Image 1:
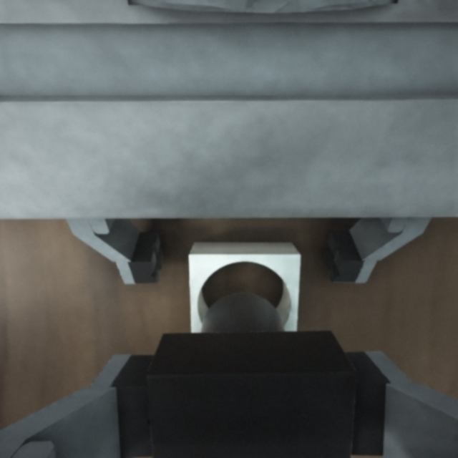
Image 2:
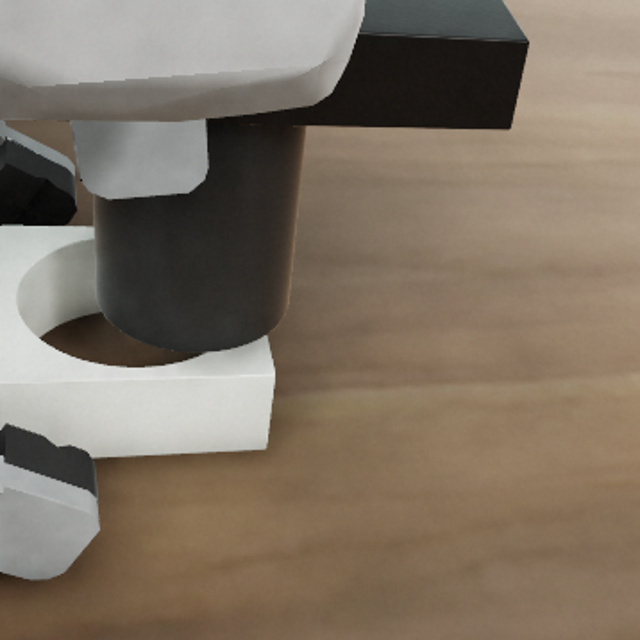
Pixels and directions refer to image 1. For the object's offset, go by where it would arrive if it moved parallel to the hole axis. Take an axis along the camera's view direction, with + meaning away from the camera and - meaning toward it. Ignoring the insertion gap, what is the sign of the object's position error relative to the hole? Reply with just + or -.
+
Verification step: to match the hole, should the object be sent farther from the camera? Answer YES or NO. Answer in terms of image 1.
NO
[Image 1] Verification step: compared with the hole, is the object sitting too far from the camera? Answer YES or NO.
YES
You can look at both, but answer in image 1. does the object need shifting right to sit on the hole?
yes
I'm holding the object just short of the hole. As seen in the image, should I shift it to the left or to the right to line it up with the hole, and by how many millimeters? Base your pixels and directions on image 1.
To the right, 2 mm
